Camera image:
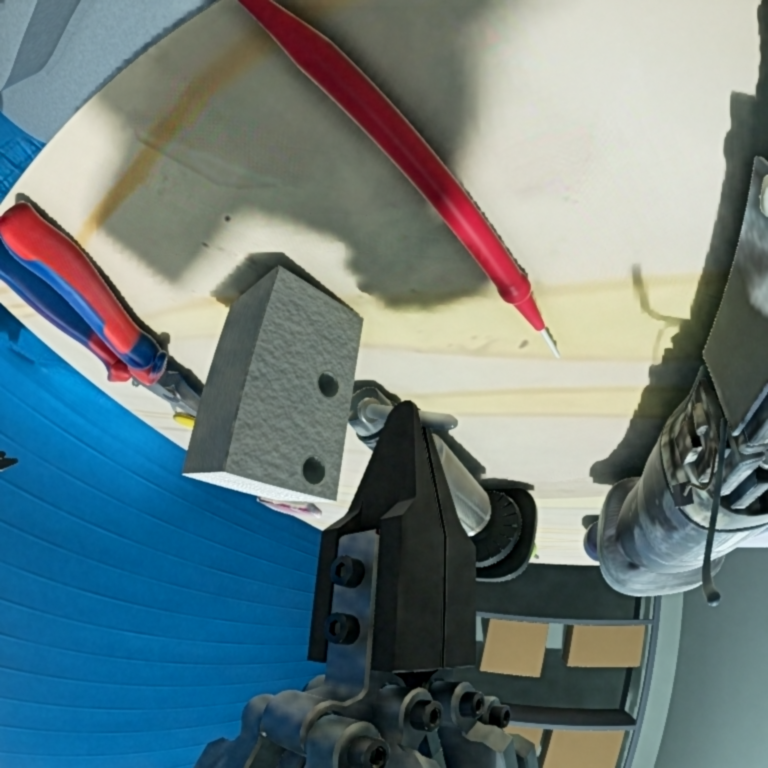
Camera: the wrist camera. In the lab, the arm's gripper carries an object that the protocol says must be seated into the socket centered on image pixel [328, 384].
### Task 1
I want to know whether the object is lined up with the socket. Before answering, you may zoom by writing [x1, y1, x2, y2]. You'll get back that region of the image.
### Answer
[300, 330, 460, 490]
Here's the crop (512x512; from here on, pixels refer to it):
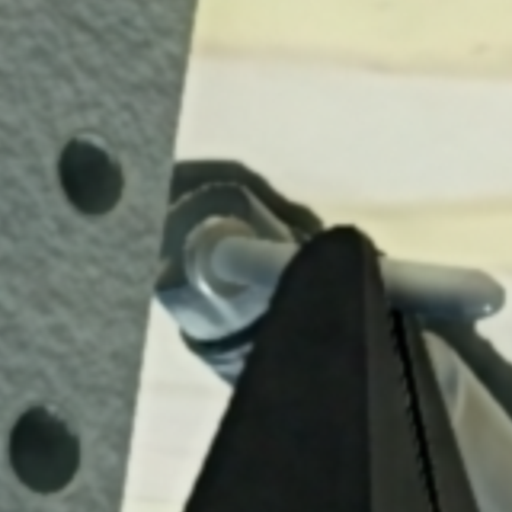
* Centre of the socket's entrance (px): (91, 174)
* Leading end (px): (208, 255)
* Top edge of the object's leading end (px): (202, 216)
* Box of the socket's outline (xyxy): [58, 134, 123, 215]
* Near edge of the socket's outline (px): (60, 182)
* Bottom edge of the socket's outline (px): (103, 215)
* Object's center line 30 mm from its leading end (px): (476, 295)
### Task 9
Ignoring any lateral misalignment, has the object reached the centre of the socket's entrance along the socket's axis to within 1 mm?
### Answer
No
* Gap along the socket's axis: 15 mm
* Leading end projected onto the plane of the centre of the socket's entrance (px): (98, 281)
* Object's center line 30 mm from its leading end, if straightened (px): (500, 185)
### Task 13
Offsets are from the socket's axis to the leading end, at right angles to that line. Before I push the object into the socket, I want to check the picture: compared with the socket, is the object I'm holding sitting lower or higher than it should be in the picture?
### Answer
lower
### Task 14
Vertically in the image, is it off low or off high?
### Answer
Low
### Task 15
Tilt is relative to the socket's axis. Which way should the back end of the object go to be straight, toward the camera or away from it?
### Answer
Away from the camera, by 10°.
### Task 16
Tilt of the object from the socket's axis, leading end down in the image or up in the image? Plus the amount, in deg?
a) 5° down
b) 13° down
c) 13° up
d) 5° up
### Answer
c
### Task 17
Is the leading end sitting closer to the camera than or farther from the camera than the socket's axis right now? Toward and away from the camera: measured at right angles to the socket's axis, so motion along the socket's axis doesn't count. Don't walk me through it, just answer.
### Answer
Closer
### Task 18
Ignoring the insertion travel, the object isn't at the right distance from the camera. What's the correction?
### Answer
Move it farther from the camera.
